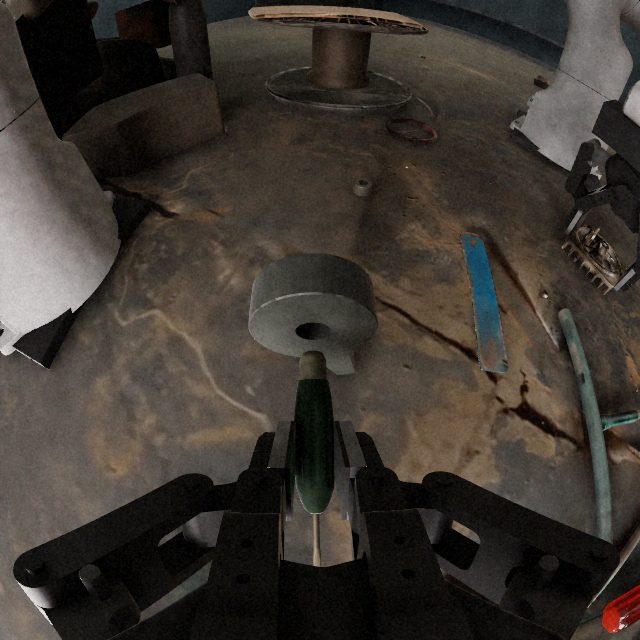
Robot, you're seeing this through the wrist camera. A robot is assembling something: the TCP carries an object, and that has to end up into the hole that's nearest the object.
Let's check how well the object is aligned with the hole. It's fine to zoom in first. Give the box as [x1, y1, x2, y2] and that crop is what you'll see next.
[230, 290, 420, 480]
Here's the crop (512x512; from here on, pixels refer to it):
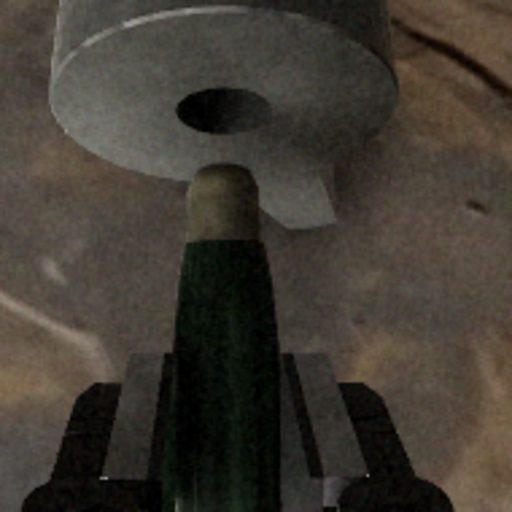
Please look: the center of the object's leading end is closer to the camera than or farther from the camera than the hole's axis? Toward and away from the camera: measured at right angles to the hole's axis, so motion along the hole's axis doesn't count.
Closer
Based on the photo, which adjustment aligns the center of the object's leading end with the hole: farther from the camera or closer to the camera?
Farther
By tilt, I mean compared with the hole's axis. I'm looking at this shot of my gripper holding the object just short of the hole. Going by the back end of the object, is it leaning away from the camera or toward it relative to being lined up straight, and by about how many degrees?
Away from the camera, 14.8°
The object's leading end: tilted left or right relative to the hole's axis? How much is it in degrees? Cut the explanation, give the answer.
Left, 0.3°
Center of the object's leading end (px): (223, 164)
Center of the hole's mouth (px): (224, 112)
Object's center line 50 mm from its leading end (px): (228, 485)
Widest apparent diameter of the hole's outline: 96 px
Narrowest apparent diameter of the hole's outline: 47 px
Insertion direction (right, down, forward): [-0.02, -0.86, 0.51]
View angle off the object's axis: 79.4°
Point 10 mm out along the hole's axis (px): (224, 167)
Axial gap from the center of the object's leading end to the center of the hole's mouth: 10 mm
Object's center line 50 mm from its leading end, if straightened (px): (227, 490)
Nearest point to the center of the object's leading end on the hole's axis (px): (224, 169)
